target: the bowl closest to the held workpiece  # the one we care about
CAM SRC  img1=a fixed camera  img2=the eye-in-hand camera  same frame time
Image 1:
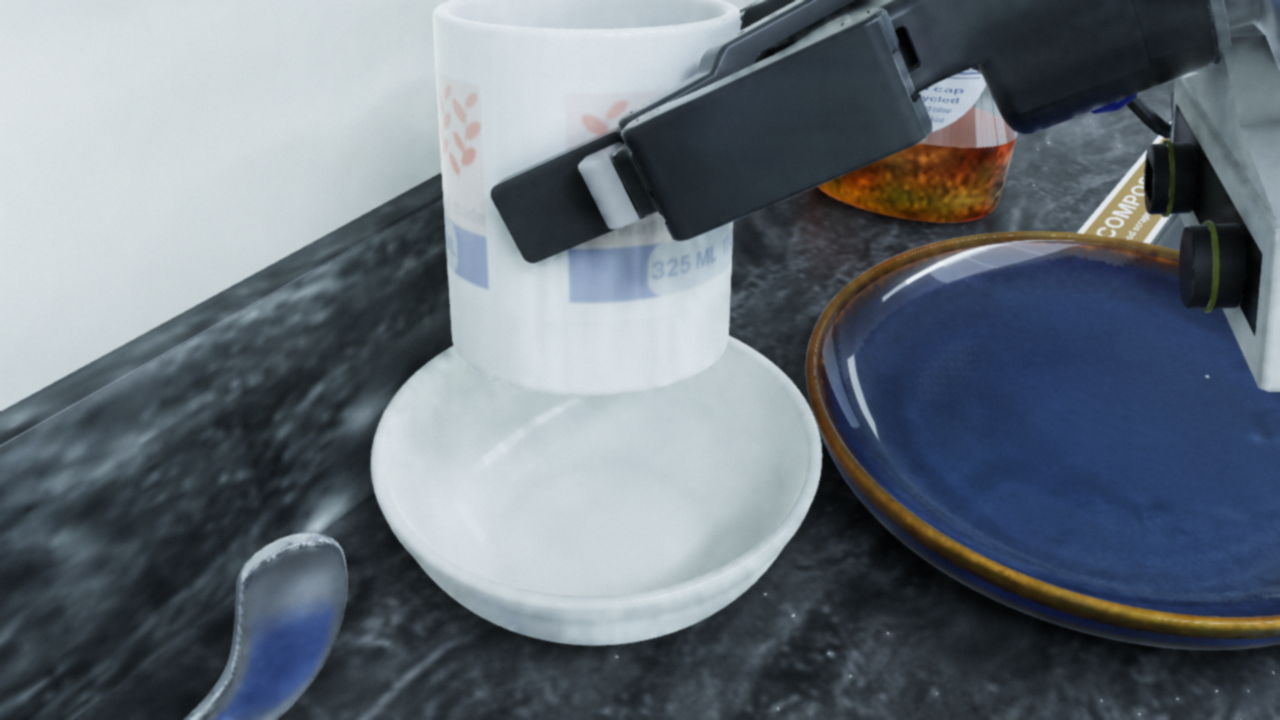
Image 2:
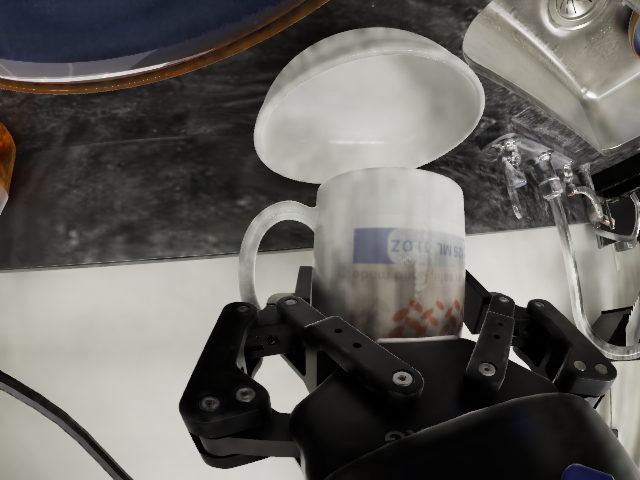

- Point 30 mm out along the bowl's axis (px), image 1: (595, 358)
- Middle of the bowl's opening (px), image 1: (596, 434)
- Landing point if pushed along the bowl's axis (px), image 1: (593, 434)
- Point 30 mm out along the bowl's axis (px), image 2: (386, 182)
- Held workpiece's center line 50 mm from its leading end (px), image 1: (589, 174)
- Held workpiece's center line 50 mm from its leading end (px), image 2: (388, 285)
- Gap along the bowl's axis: 37.5 mm
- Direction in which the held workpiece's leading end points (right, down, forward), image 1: [-0.01, 0.91, 0.41]
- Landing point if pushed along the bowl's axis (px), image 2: (375, 138)
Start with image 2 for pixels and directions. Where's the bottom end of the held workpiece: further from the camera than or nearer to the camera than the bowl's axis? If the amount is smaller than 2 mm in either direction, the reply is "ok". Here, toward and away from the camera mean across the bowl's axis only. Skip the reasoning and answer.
ok
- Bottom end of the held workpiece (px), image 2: (390, 194)
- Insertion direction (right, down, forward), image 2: [-0.16, -0.97, 0.21]
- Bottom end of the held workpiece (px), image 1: (591, 338)
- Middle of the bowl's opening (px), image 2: (374, 137)
